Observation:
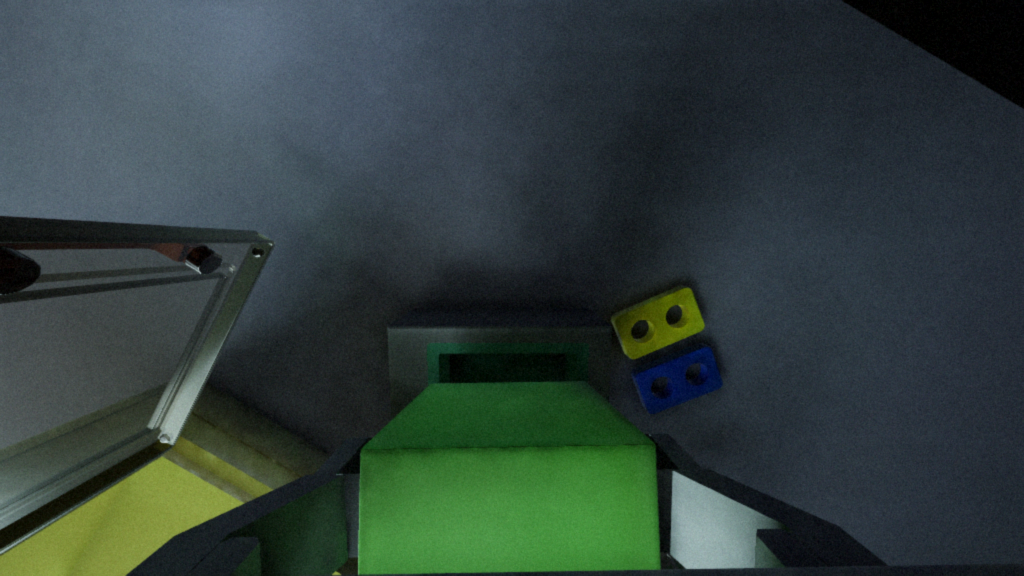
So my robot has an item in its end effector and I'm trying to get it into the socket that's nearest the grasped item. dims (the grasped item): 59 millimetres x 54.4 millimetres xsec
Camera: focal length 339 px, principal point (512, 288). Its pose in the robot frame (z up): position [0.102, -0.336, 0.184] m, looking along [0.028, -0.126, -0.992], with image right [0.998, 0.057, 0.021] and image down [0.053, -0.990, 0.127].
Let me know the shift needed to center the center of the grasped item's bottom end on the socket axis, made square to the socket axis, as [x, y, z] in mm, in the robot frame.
[-0.3, 3.8, 0.0]
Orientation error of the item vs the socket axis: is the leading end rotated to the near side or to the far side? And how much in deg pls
far side, 11°
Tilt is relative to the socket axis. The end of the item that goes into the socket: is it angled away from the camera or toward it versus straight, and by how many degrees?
Away from the camera, 11°
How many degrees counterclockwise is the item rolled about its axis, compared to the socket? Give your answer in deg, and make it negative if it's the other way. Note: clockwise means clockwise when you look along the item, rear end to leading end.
+1
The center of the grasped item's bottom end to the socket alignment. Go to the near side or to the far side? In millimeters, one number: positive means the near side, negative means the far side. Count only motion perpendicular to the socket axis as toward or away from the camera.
+3.8
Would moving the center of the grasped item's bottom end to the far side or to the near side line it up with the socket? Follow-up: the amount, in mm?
near side, 3.8 mm
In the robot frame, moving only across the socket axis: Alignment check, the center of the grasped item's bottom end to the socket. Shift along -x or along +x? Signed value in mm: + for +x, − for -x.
-0.3
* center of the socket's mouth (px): (508, 414)
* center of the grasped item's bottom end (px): (508, 456)
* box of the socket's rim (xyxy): [438, 353, 577, 472]
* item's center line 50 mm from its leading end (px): (510, 550)
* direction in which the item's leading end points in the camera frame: [-0.01, 0.07, 1.00]
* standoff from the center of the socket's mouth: 24.4 mm
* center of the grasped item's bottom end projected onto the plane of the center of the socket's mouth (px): (508, 422)
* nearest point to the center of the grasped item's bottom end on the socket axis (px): (508, 446)
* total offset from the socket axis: 3.8 mm
